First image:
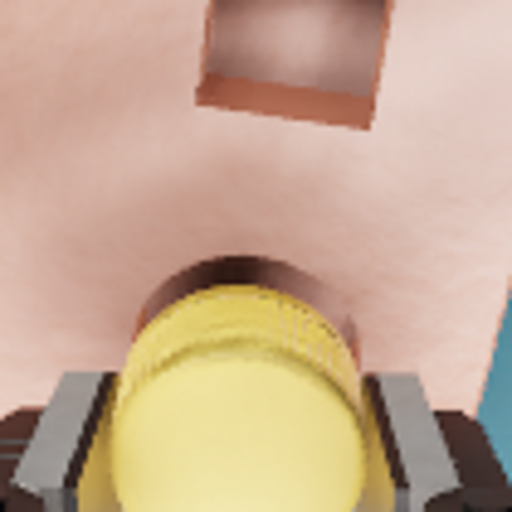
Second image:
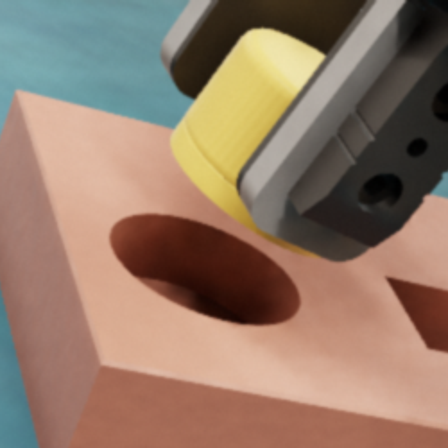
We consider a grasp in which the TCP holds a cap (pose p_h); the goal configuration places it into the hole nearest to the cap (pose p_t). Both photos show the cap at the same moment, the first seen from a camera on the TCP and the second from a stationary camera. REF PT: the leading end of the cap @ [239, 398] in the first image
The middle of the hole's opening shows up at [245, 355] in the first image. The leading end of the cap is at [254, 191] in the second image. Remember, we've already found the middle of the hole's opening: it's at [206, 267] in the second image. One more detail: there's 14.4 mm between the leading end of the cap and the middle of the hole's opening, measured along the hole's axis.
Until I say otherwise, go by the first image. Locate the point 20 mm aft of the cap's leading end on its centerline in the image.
[238, 465]

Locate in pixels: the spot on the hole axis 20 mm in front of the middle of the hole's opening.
[233, 440]

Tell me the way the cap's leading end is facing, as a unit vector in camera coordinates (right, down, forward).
[0.04, -0.21, 0.98]

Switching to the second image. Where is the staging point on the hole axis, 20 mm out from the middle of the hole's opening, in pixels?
[252, 155]

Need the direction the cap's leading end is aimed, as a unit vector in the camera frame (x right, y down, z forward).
[-0.56, 0.73, 0.39]

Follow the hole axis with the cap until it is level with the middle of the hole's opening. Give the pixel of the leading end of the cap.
[221, 270]

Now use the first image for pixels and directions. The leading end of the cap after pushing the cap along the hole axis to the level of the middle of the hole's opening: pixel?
[248, 339]

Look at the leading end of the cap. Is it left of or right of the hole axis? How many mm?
0.0 mm

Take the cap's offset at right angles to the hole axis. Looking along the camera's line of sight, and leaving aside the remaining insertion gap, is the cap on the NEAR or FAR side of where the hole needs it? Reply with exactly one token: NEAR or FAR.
NEAR

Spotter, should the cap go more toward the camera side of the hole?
No

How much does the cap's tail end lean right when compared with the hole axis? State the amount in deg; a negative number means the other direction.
3

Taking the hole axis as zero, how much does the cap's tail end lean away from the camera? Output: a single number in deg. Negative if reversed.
-12

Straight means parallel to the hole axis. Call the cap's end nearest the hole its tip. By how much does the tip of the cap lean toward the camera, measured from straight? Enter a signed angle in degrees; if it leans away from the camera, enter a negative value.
-12°

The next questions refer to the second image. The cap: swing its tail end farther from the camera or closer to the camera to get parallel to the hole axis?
closer
